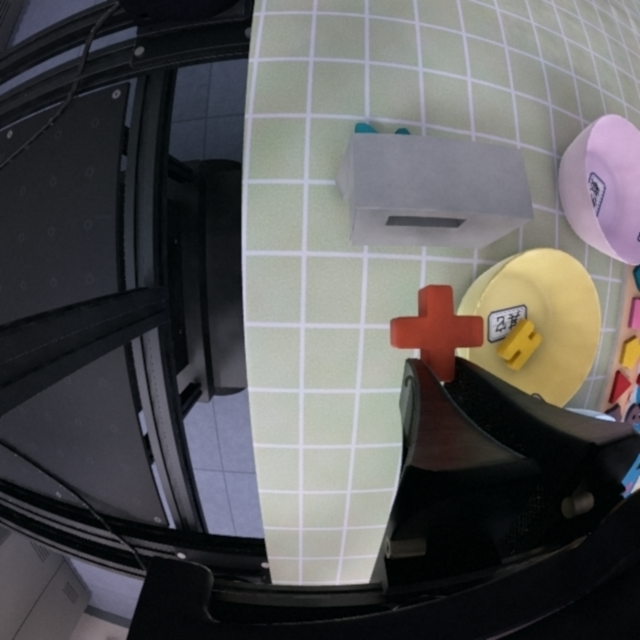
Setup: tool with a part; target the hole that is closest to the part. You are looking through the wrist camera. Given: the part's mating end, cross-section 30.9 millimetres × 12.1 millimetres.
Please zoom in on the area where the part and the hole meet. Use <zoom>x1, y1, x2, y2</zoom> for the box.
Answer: <zoom>250, 150, 510, 410</zoom>
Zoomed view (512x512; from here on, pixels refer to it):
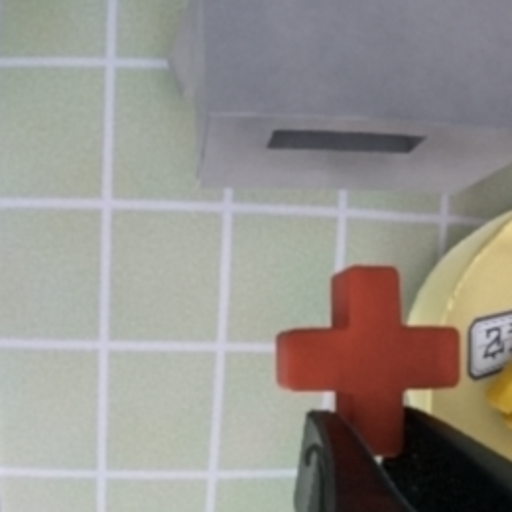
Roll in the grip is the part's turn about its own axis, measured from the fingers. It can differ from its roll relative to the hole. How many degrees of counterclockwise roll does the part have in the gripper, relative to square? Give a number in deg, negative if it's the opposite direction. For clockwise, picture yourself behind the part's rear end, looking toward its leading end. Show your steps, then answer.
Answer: Across its leading end, its midline runs from [337, 268] to [388, 268]
Square in the fingers, that would run from [337, 268] to [387, 268]
So it's rolled about 2° counterclockwise
=> 2
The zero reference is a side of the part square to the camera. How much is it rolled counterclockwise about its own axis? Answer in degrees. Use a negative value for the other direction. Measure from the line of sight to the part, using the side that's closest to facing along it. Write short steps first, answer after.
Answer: Across its leading end, its midline runs from [337, 268] to [388, 268]
Square to the camera, that would run from [336, 270] to [389, 267]
So it's rolled about 19° clockwise
=> -19
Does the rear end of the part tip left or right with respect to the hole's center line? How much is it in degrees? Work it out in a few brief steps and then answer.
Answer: Leading end at [363, 268]
30 mm back along its center line: [367, 435]
If it were straight, that would be at [364, 435]
The difference has a component of 3.5 px right
At about 5.45 px/mm, that's 3.5 / 5.45 = 0.6 mm
Its rear end leans asin(0.6 / 30) = 1° that way, so its leading end points left
=> 1° right
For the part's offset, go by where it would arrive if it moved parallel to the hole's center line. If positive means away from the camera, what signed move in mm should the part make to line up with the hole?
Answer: +9.5 mm
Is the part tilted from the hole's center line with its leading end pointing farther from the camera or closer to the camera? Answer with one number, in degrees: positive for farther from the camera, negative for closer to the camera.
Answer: 1
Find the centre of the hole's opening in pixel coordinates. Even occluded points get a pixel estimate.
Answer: [346, 141]
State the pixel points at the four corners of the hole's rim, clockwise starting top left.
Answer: [274, 129], [429, 136], [407, 154], [265, 148]
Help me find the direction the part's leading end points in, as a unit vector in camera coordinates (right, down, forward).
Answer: [-0.02, -1.00, 0.04]
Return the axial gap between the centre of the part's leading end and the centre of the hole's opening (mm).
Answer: 27.1
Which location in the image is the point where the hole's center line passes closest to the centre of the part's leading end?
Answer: [353, 274]
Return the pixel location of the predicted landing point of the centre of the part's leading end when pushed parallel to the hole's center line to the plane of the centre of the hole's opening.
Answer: [354, 126]
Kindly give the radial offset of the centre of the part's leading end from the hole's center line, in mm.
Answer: 9.7
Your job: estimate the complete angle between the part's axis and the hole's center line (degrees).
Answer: 1
